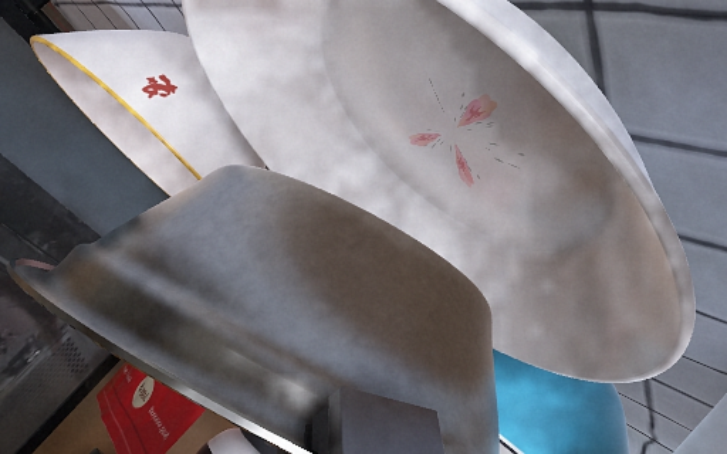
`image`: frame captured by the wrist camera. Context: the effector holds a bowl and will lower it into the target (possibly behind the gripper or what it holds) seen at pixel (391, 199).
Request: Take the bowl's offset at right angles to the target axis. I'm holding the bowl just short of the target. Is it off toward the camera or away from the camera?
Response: It's off away from the camera.
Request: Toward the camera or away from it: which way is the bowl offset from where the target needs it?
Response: Away
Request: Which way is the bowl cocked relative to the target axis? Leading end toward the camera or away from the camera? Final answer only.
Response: Toward
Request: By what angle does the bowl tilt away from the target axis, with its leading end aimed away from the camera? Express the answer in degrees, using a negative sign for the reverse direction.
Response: -3
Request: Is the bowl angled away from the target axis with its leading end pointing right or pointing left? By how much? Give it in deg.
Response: 13° left
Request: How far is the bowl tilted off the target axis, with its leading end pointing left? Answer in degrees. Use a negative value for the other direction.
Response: 13
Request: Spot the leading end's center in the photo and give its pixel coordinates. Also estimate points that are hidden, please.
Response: [353, 243]
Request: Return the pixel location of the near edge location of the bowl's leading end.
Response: [381, 214]
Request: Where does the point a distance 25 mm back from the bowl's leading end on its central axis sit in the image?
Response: [318, 308]
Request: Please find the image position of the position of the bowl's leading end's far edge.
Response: [336, 260]
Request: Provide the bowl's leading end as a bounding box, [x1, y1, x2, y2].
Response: [222, 160, 491, 312]
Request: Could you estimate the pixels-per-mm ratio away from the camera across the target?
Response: 1.1
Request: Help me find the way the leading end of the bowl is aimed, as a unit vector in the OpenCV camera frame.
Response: [0.46, -0.86, 0.23]
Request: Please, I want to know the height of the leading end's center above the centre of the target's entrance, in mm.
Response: 18.2
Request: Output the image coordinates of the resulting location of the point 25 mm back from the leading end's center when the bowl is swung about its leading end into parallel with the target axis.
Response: [305, 298]
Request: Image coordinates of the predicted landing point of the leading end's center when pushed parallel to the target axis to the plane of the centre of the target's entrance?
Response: [386, 206]
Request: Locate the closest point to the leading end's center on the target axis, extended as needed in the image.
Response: [357, 238]
